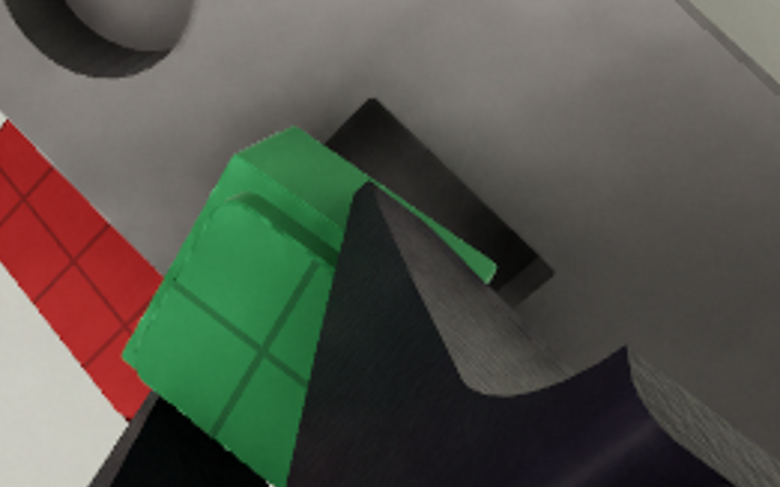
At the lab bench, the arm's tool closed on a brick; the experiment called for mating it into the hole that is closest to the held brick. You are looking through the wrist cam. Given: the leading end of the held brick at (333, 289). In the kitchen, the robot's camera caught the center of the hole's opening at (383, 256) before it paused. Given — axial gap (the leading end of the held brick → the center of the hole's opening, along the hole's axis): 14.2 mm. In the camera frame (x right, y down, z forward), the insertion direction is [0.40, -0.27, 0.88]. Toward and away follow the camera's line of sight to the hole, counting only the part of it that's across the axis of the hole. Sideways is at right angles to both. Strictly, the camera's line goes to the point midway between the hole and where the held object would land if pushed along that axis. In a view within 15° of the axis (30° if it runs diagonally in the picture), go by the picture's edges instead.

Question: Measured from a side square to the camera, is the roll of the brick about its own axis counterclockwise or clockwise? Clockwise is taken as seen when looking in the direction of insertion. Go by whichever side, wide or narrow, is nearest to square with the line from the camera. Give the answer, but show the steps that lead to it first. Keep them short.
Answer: Across its leading end, its midline runs from (237, 219) to (435, 363)
Square to the camera, that would run from (254, 197) to (415, 385)
So it's rolled about 15° counterclockwise
Answer: counterclockwise

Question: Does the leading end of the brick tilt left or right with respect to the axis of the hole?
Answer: right

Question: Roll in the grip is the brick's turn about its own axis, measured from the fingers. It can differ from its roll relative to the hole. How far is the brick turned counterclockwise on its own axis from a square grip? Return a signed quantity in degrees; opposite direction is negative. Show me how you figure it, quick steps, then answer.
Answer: Across its leading end, its midline runs from (237, 219) to (435, 363)
Square in the fingers, that would run from (255, 196) to (414, 385)
So it's rolled about 16° counterclockwise
Answer: 16

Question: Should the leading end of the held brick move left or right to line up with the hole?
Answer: right

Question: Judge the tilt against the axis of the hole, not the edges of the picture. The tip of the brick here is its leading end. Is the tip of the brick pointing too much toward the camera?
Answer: No

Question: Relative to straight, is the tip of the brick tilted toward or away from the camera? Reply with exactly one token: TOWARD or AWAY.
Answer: AWAY

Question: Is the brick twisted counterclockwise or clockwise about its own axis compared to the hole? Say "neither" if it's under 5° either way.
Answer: counterclockwise

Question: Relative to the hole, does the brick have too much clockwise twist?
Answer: No.
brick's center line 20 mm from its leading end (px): (276, 339)
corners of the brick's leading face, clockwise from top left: (292, 123), (499, 265), (374, 455), (185, 310)
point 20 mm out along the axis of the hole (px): (337, 325)
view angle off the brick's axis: 26°
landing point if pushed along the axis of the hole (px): (366, 242)
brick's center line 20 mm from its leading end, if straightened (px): (277, 368)
